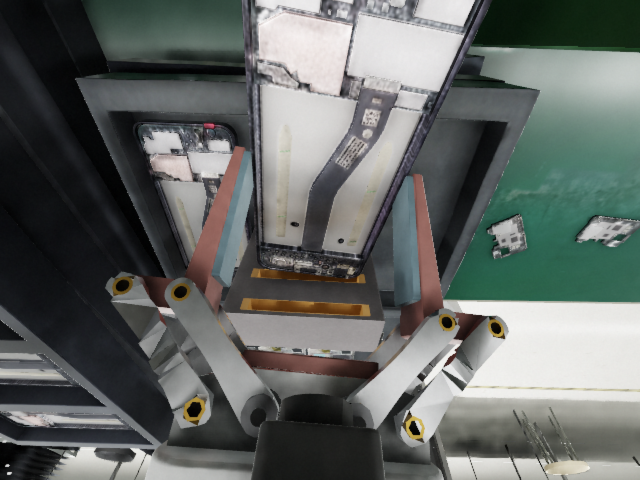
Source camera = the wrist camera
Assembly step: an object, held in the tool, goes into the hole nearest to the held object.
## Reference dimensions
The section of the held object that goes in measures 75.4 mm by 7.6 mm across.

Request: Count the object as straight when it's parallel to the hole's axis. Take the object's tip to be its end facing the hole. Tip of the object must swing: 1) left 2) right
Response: 2
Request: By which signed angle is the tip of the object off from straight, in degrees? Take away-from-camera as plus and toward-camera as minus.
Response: +12°
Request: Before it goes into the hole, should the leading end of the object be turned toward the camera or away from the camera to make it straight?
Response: toward
